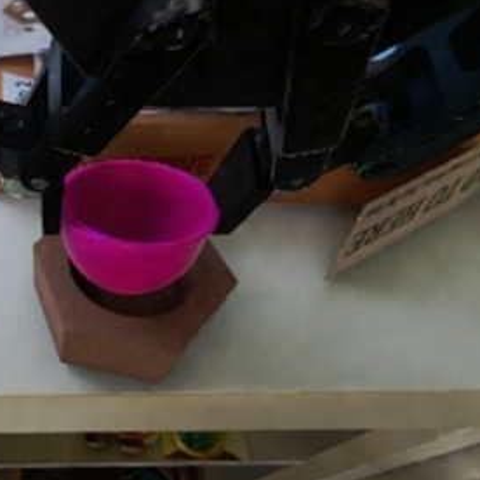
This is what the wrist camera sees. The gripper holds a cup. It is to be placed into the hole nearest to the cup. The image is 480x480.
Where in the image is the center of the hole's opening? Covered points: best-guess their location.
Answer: [131, 261]
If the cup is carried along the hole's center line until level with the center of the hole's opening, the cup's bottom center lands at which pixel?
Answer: [122, 271]
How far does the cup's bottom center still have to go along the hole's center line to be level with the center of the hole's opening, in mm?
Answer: 3.5 mm
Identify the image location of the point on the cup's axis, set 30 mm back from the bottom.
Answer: [134, 207]
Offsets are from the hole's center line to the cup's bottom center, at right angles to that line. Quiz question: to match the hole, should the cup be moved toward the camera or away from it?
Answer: Away from it
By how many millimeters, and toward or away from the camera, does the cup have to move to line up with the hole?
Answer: 6.7 mm away from the camera.
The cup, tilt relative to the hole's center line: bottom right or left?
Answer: right
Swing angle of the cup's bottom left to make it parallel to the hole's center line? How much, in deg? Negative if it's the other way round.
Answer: 3
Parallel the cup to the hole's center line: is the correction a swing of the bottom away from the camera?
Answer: yes
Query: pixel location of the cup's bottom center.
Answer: [123, 267]
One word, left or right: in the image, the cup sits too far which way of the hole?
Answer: left
